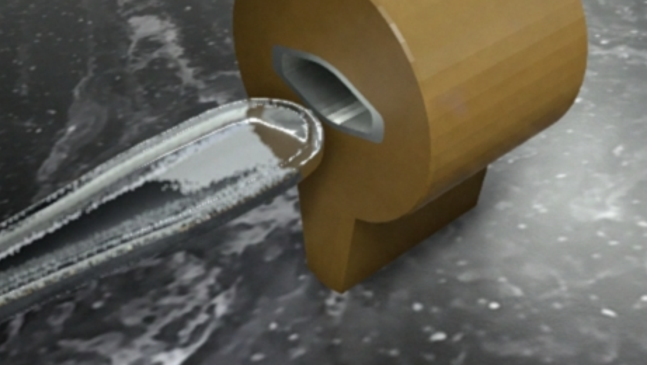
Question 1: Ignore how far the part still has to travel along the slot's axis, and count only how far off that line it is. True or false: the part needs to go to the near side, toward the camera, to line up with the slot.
True

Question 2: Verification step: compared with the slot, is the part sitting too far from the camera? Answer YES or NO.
YES

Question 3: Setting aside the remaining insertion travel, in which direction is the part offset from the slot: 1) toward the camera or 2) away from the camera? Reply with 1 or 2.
2

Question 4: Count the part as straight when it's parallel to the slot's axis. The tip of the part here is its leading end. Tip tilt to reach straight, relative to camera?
1.6° away from the camera.

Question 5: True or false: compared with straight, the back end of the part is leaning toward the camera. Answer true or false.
false

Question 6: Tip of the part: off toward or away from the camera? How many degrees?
Toward, 1.6°

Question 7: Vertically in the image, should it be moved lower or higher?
Higher
